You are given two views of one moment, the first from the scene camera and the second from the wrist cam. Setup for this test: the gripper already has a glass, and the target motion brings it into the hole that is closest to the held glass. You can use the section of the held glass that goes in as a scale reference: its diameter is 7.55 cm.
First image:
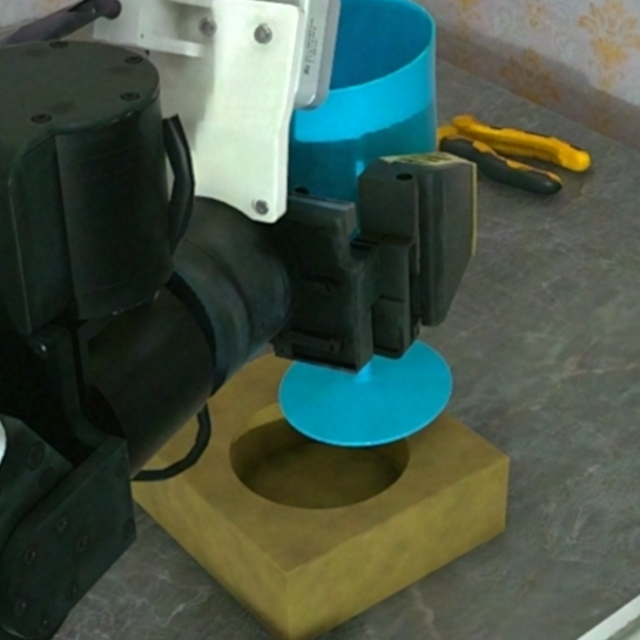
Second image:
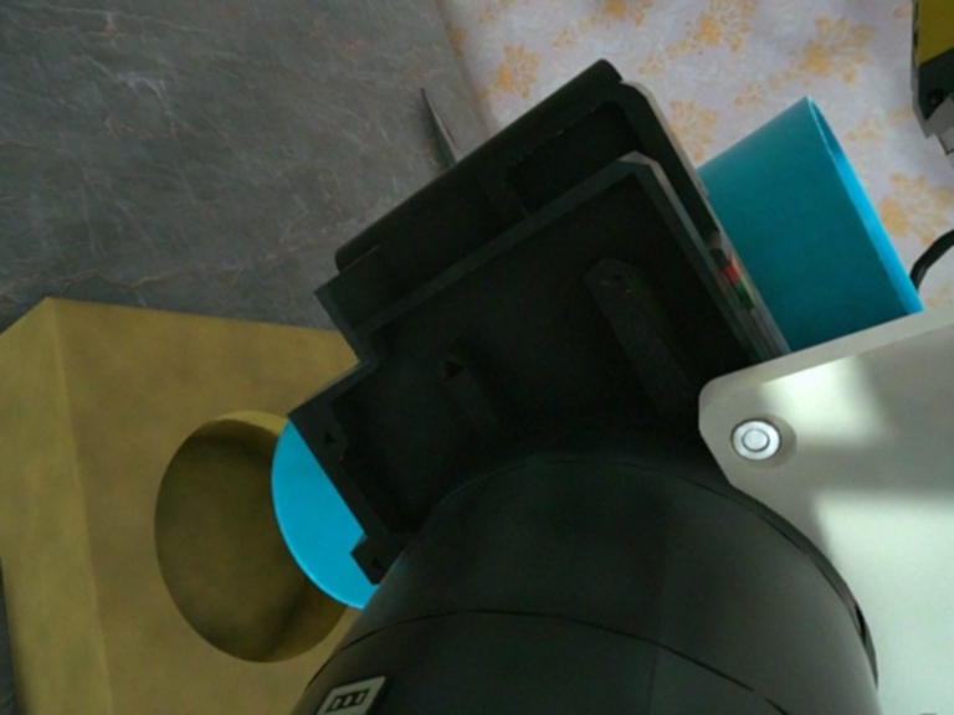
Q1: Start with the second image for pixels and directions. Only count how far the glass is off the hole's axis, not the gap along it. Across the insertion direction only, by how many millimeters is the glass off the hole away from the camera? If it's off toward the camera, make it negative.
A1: +27.8 mm
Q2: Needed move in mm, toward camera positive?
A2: 27.8 mm
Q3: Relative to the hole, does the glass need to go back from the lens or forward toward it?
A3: Forward toward the lens, 27.8 mm.
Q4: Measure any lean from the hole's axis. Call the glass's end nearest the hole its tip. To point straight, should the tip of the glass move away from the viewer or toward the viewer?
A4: toward
